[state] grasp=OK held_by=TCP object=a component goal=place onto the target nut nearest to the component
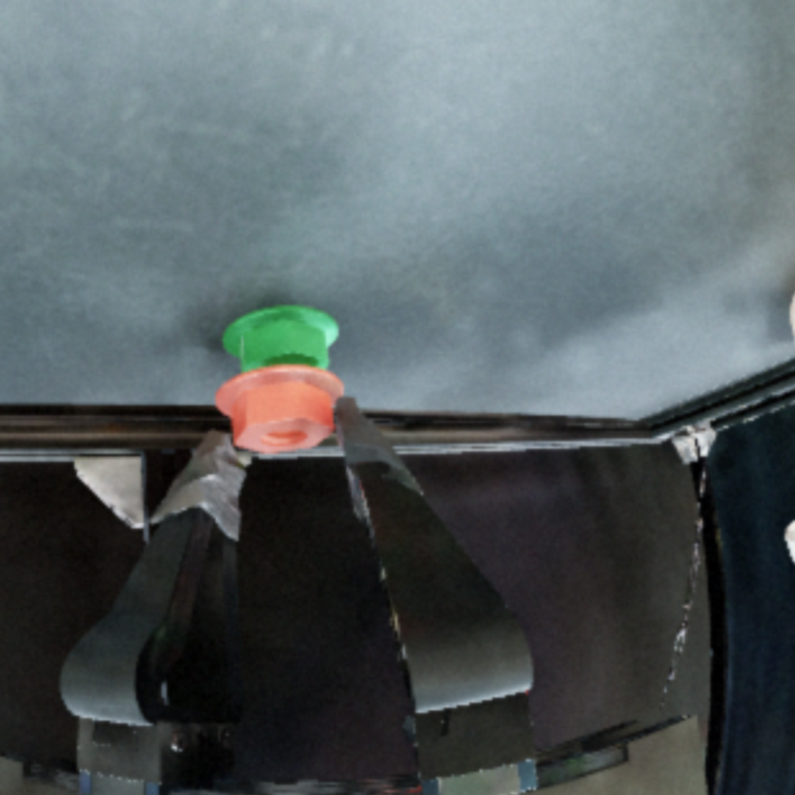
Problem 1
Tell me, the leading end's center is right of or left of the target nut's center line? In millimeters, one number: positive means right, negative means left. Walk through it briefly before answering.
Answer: Leading end at (279, 393), target nut at (284, 373)
Gap along the axis ≈ 8.3 mm
Pushed straight on, it lands at (276, 365)
Its miss has a component of 7.3 px left
Scale that way ≈ 3.55 px/mm
Offset = 7.3 / 3.55 = 2.1 mm
Answer: -2.1
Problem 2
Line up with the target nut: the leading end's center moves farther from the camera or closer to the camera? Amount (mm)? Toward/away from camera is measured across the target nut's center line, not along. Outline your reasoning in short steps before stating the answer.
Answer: Leading end at (279, 393), target nut at (284, 373)
Gap along the axis ≈ 8.3 mm
Pushed straight on, it lands at (276, 365)
Its miss has a component of 8.8 px closer to the camera
Scale that way ≈ 1.36 px/mm
Offset = 8.8 / 1.36 = 6.5 mm
Answer: 6.5 mm farther
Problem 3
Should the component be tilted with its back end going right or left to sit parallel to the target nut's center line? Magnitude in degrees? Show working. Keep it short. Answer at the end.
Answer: Leading end at (279, 393)
10 mm back along its center line: (282, 428)
If it were straight, that would be at (283, 429)
The difference has a component of 0.2 px left
At about 3.81 px/mm, that's 0.2 / 3.81 = 0.1 mm
Its back end leans asin(0.1 / 10) = 1° that way, so its leading end points right
Answer: 1° right
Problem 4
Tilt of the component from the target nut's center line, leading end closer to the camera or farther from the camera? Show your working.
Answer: If it were straight, the component would be seen about 70° from end-on
It's seen about 66° from end-on
Its back end leans 70 - 66 = 4° closer to the camera, so its leading end points farther from the camera
Answer: farther
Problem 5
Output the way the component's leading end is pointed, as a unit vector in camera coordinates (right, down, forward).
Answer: [-0.11, -0.94, 0.33]
